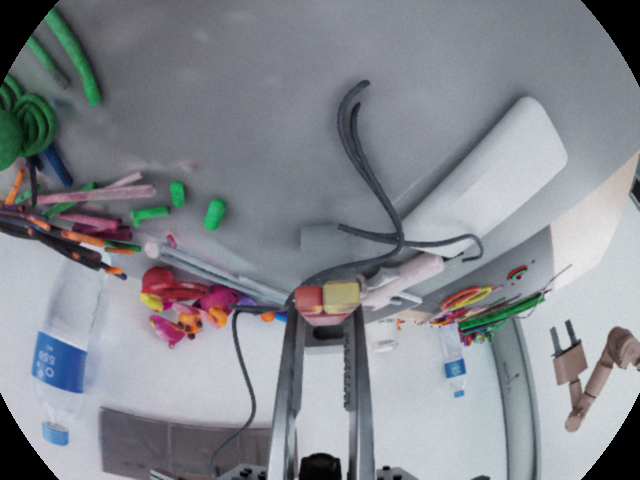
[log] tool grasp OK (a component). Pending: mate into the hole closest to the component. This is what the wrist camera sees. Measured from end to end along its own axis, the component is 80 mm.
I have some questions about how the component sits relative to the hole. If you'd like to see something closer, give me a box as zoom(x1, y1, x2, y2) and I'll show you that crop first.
zoom(240, 220, 380, 360)
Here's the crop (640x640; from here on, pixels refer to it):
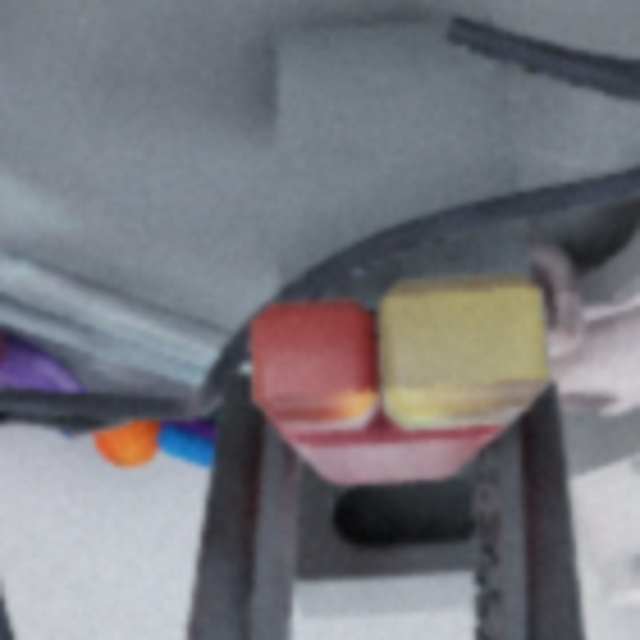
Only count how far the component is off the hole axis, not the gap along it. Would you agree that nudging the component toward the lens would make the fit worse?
No
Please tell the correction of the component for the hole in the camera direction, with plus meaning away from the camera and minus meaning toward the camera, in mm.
-7 mm
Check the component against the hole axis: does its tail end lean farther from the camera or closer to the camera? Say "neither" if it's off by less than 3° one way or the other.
Closer
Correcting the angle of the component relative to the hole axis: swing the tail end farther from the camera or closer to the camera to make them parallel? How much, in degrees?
Farther, 12°
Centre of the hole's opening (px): [416, 497]
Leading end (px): [389, 443]
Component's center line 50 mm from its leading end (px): [392, 398]
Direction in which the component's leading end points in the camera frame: [0.02, 0.39, 0.92]
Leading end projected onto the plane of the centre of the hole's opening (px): [389, 449]
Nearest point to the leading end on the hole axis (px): [417, 492]
